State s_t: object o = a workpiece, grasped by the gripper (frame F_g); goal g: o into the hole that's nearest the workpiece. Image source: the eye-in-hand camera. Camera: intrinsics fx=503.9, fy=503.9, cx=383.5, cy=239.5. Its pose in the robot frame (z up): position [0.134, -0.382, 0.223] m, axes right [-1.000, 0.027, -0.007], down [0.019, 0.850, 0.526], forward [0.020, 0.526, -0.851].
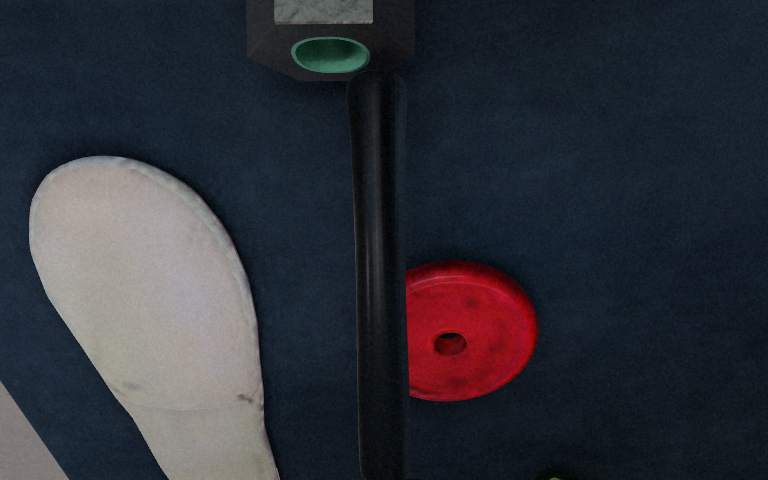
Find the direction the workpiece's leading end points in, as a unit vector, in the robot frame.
[0.00, -0.85, -0.52]
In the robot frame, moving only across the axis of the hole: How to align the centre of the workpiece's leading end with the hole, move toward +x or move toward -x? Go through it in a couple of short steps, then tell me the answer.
Move to the right ≈ -14.4 mm, along [-1.00, 0.04, -0.06]
Move further from the camera ≈ -8.2 mm, along [0.07, 0.55, -0.83]
x: -14.4 × -1.0 + -8.2 × 0.07 = 13.8 mm
Final answer: +x
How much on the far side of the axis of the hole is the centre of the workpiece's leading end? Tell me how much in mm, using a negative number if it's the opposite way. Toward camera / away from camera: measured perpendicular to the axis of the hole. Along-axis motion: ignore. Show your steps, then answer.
Leading end at (376, 79), hole at (331, 56)
Gap along the axis ≈ 4.3 mm
Pushed straight in, it lands at (376, 66)
Its miss has a component of 9.7 px further from the camera
Scale that way ≈ 1.18 px/mm
Offset = 9.7 / 1.18 = 8.2 mm
Final answer: +8.2
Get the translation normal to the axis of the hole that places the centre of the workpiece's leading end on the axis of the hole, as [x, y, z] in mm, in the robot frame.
[13.8, -5.1, 7.7]
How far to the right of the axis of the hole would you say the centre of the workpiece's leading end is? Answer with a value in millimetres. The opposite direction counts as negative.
+14.4
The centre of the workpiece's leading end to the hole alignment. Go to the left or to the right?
left
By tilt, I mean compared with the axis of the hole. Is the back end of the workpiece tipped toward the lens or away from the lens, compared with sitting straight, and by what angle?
Away from the lens, 2°
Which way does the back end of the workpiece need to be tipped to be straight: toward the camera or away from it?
The back end needs to be tipped toward the camera.
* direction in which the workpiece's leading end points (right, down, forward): [-0.02, -1.00, 0.00]
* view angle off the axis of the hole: 68 degrees
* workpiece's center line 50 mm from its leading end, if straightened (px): (378, 229)
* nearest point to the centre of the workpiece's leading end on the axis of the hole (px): (331, 70)
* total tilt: 2 degrees
